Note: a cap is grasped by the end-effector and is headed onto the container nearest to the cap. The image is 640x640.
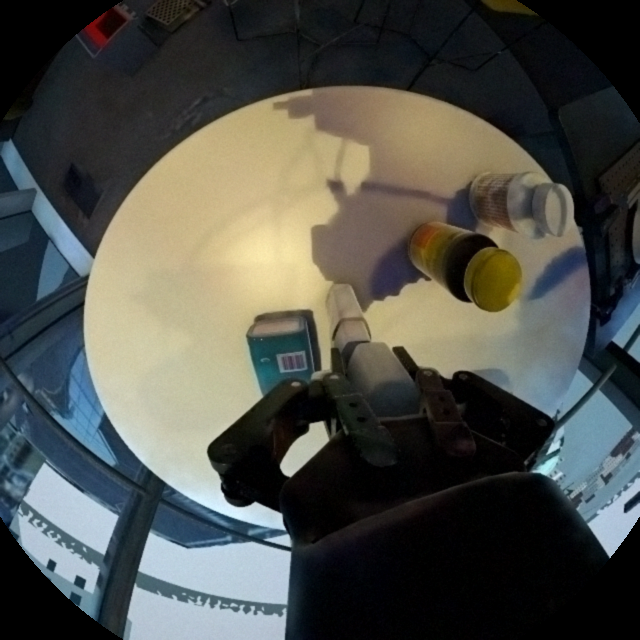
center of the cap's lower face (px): (369, 378)
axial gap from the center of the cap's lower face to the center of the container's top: 12.5 mm
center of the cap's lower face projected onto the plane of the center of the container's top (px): (366, 365)
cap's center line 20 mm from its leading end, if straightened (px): (376, 402)

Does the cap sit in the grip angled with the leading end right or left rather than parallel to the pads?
left

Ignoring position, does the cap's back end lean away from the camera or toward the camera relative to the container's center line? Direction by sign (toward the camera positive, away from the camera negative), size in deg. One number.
10

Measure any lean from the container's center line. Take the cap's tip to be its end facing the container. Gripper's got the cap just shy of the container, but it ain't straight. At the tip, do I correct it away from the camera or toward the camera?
Toward

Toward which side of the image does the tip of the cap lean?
Left

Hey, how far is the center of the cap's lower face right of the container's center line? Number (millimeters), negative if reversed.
5.8

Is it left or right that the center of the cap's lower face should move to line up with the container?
left
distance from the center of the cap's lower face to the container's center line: 5.8 mm
